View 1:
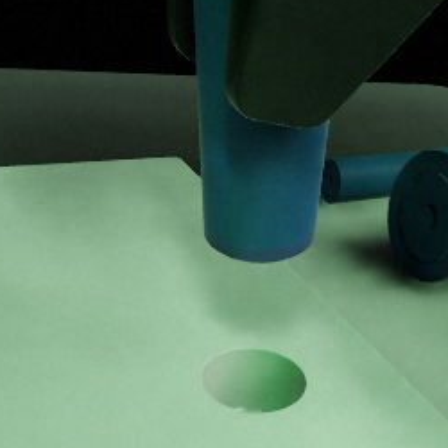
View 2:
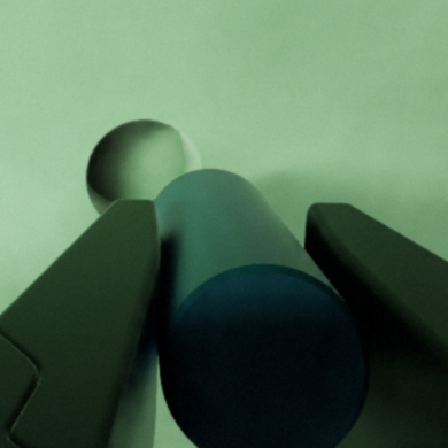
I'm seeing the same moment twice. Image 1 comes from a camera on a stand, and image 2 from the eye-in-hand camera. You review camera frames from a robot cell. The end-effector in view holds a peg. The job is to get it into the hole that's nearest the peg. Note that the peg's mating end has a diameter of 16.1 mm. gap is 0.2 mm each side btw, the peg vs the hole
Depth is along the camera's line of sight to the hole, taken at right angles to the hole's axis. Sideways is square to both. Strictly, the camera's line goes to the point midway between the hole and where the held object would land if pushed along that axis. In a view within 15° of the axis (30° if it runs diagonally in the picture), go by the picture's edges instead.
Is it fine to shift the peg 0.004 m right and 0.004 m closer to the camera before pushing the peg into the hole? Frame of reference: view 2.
Not yet. That move goes the wrong way. Tilt the peg's back end 3.1° right and 8.5° farther from the camera, pivoting on its leading end. Shift the peg 0.004 m left and 0.004 m closer to the camera. Then slide it straight in.
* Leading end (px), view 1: (259, 233)
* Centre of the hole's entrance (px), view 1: (253, 377)
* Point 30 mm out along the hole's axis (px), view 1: (271, 193)
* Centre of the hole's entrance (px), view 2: (144, 176)
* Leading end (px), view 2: (210, 232)
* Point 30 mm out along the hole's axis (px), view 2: (181, 244)
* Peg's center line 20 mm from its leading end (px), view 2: (226, 274)
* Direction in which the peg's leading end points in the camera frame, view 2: [0.04, 0.00, 1.00]
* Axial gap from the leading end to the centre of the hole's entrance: 0.022 m
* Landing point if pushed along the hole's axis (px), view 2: (178, 183)
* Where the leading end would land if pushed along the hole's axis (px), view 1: (248, 358)
